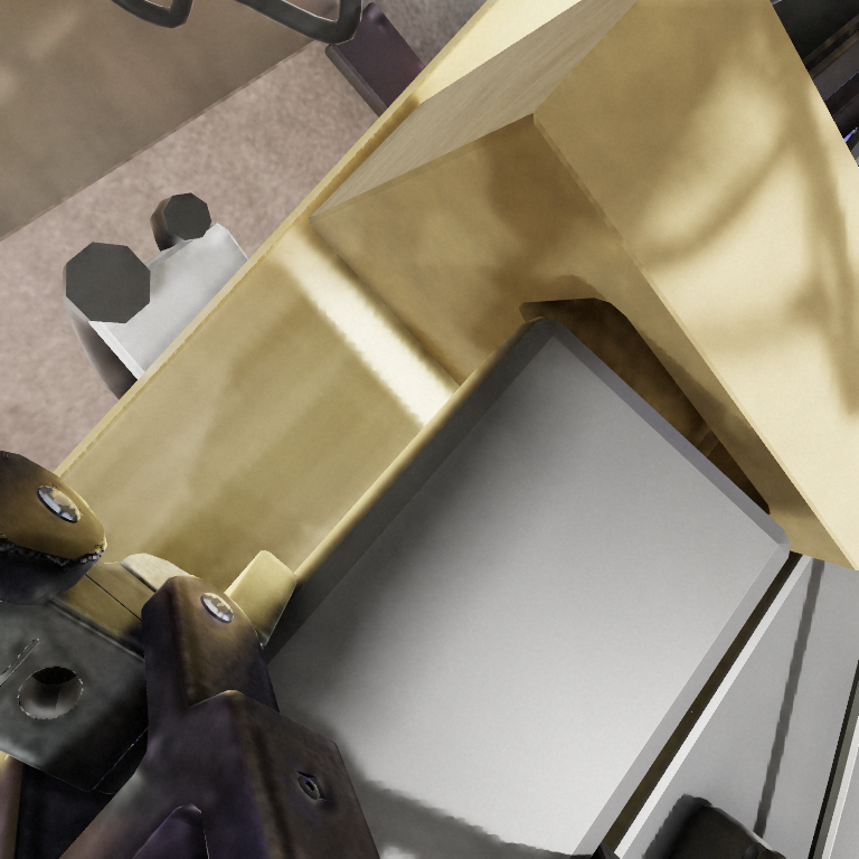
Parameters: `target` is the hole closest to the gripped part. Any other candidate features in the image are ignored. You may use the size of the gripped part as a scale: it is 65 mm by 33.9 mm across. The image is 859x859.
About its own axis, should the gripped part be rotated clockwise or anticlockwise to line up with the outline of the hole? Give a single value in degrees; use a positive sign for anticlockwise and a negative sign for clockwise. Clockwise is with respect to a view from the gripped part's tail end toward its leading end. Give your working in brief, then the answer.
Across its leading end, its midline runs from (522, 330) to (749, 540)
Matched to the hole, that would run from (550, 319) to (710, 536)
So it's rolled about 21° anticlockwise
So: -21
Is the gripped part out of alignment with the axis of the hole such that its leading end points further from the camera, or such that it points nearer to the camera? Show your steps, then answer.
If it were straight, the gripped part would be seen about 69° from end-on
It's seen about 64° from end-on
Its tail end leans 69 - 64 = 5° nearer to the camera, so its leading end points further from the camera
So: further
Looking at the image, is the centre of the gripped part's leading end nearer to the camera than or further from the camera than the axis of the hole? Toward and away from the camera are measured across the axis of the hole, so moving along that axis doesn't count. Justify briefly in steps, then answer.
Leading end at (636, 436), hole at (642, 409)
Gap along the axis ≈ 10.7 mm
Pushed straight in, it lands at (667, 397)
Its miss has a component of 24.6 px nearer to the camera
Scale that way ≈ 1.97 px/mm
Offset = 24.6 / 1.97 = 12.5 mm
So: nearer
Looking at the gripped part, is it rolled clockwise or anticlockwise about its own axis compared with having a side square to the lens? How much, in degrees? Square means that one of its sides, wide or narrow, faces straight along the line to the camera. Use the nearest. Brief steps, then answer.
Across its leading end, its midline runs from (522, 330) to (749, 540)
Square to the camera, that would run from (513, 346) to (771, 534)
So it's rolled about 15° clockwise
So: 15° clockwise
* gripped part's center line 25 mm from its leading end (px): (563, 531)
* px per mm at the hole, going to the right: 4.7
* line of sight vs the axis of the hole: 67°
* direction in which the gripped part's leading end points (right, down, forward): [0.64, -0.72, 0.29]
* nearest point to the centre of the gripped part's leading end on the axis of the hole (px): (614, 446)
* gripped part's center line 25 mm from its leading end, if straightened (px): (561, 533)
